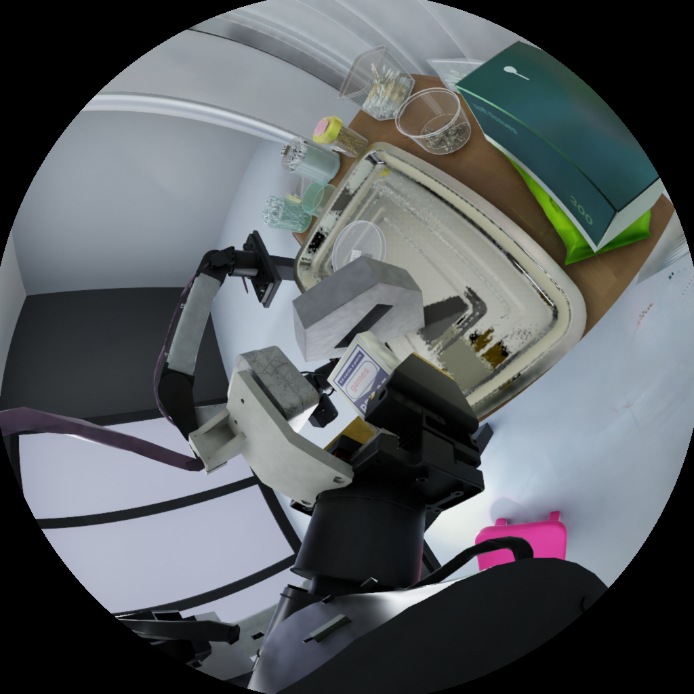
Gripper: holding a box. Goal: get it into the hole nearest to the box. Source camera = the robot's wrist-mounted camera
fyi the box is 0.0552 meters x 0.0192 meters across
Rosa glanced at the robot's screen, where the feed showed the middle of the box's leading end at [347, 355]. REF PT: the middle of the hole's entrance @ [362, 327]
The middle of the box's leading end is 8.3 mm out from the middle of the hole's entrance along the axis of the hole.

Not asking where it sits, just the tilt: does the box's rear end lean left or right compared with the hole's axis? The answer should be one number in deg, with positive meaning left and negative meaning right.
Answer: -16

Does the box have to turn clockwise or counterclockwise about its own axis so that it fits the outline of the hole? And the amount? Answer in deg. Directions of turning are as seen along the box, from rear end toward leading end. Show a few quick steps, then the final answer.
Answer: Across its leading end, its midline runs from [332, 377] to [363, 331]
Matched to the hole, that would run from [333, 376] to [362, 331]
So it's rolled about 1° clockwise
Final answer: 1° counterclockwise

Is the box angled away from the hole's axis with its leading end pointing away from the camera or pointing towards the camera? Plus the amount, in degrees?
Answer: 0°

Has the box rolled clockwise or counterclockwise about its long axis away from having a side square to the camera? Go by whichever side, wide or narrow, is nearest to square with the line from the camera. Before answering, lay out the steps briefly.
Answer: Across its leading end, its midline runs from [332, 377] to [363, 331]
Square to the camera, that would run from [323, 378] to [370, 333]
So it's rolled about 36° counterclockwise
Final answer: counterclockwise

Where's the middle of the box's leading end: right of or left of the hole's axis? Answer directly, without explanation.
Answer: left

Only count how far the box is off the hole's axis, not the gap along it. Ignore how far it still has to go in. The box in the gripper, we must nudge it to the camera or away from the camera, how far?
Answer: To the camera, 18.6 mm.
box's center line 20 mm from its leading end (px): [363, 372]
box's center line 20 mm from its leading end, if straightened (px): [357, 376]
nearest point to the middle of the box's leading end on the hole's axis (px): [367, 336]
